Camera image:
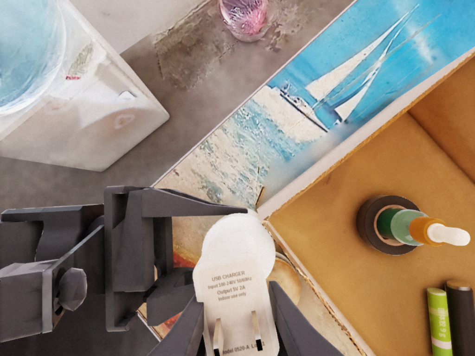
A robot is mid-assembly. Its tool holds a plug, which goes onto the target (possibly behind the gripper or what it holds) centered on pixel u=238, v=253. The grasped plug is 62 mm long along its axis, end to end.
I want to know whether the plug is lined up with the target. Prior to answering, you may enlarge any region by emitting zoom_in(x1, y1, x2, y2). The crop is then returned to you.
zoom_in(140, 156, 340, 356)
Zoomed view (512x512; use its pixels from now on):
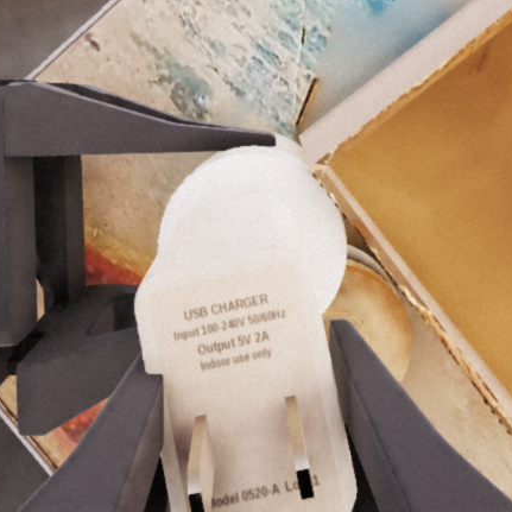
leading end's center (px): (244, 290)
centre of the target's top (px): (251, 248)
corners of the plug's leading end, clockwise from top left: (169, 213), (284, 190), (320, 368), (203, 394)
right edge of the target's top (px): (346, 249)
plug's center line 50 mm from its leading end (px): (244, 407)
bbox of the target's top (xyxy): [158, 154, 345, 345]
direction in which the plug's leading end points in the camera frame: [-0.01, 0.08, 1.00]
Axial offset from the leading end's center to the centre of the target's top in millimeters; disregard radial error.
Hard to tell when looking along the axis: about 23 to 40 mm. A look from the side would help.
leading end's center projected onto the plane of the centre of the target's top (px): (250, 257)
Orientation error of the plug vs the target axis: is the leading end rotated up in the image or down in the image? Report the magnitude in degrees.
0 deg
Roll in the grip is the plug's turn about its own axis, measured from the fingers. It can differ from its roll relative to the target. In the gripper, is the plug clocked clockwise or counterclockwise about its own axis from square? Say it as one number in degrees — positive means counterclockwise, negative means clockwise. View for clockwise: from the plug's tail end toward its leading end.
10
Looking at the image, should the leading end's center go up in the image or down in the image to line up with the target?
up
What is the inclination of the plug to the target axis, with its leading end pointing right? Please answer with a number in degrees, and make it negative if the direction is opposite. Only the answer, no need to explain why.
-3
